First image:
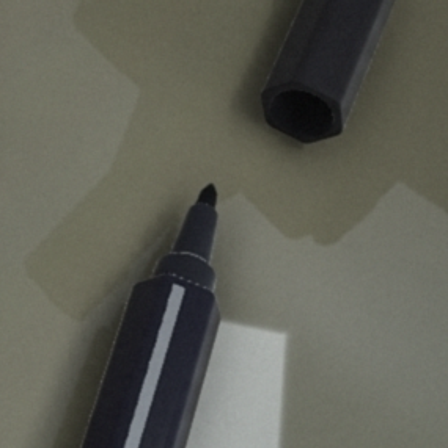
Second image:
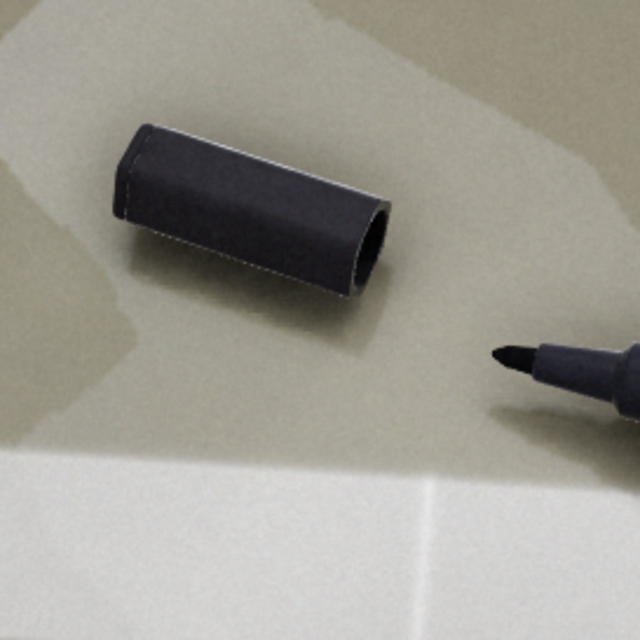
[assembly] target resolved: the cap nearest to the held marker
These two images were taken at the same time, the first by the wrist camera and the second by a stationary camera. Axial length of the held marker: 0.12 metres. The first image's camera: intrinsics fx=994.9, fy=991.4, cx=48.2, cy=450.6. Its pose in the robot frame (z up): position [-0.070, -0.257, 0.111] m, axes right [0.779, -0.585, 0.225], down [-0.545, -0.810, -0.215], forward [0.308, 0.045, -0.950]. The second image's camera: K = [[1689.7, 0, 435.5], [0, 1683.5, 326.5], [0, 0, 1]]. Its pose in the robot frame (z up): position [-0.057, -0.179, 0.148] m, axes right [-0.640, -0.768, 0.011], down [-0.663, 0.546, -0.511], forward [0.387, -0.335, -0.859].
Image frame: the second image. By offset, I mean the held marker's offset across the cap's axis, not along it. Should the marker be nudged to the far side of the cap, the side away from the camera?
Yes

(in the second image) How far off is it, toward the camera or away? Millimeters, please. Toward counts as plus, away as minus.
+4 mm
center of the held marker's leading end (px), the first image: [211, 183]
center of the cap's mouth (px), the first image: [301, 114]
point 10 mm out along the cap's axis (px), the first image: [275, 175]
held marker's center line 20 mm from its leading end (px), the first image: [172, 318]
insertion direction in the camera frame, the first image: [0.40, -0.87, 0.29]
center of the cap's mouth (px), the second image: [370, 248]
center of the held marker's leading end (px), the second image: [491, 352]
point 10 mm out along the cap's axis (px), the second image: [463, 279]
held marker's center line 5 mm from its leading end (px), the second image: [541, 362]
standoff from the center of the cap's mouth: 15 mm
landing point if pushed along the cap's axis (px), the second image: [343, 302]
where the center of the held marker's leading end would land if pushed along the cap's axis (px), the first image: [254, 87]
